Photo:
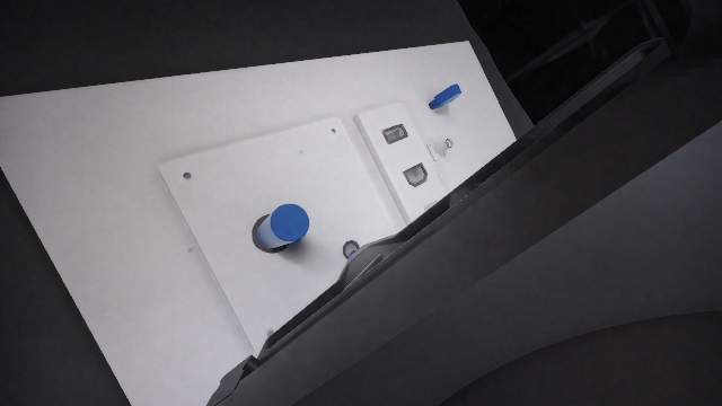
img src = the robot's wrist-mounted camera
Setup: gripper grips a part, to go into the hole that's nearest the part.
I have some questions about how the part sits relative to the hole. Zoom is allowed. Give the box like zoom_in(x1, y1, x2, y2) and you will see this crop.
zoom_in(290, 200, 410, 320)
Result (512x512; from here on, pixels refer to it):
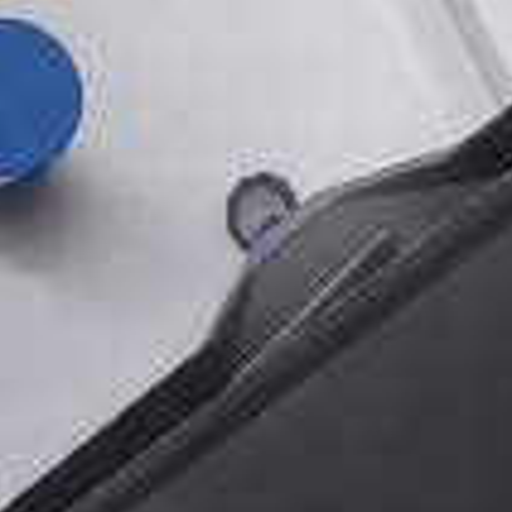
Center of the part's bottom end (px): (278, 242)
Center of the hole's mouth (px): (264, 215)
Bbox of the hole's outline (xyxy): [237, 186, 290, 245]
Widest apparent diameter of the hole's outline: 60 px
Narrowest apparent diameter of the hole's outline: 53 px
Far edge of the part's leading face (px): (306, 241)
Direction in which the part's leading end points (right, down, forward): [-0.32, 0.03, 0.95]
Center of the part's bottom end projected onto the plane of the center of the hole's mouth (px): (262, 243)
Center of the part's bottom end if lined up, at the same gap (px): (279, 213)

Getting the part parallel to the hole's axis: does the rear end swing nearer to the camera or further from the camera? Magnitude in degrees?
Can't tell exactly from this view: somewhere between 12° nearer and 33° further. A closer look or another angle would help.

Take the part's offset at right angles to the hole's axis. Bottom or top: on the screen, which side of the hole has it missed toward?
bottom

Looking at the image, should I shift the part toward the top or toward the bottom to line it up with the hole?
Shift it toward the top of the image.

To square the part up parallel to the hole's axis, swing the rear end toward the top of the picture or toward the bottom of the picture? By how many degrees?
Hard to tell from this view: probably between 43° up and 2° down. A closer look or another angle would help.

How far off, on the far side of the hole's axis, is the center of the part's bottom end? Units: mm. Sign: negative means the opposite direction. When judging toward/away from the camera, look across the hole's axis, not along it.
-0.6

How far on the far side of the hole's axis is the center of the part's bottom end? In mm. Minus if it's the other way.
-0.6
